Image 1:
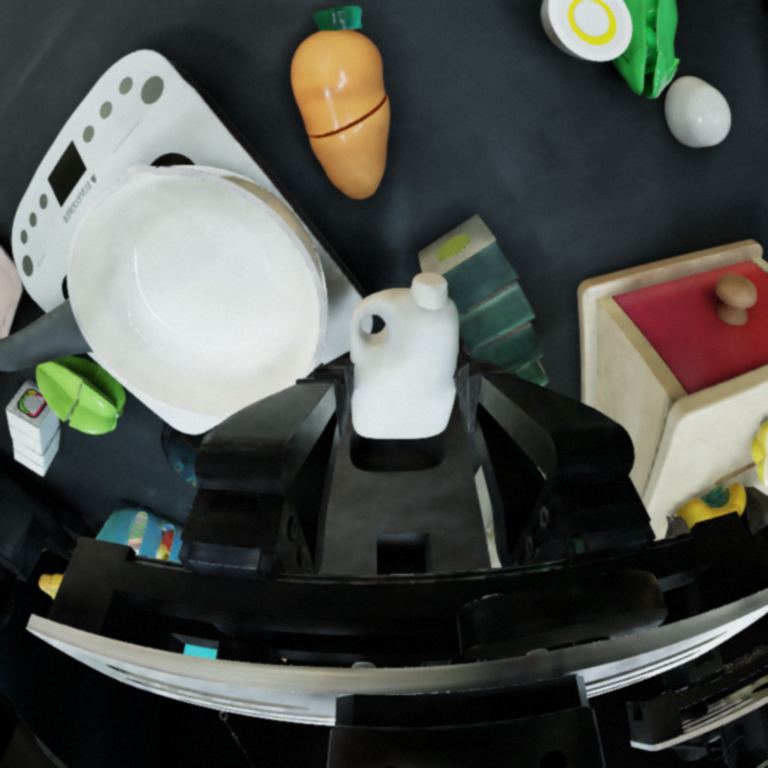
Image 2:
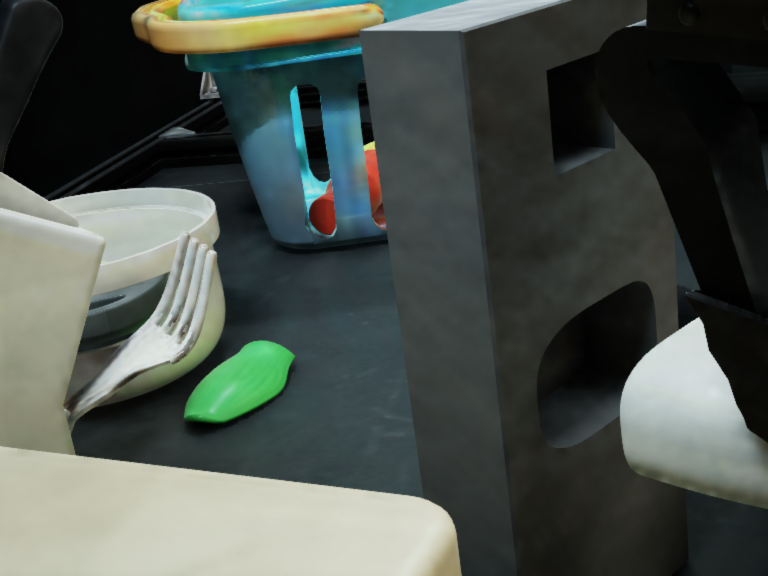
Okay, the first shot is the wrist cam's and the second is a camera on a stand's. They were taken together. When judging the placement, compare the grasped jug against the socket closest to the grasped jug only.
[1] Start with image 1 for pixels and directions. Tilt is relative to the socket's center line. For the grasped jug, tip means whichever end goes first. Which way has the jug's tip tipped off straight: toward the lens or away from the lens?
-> Away from the lens, by 2°.
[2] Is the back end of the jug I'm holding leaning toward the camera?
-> Yes.
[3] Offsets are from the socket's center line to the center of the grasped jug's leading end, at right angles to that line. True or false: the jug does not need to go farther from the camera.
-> True
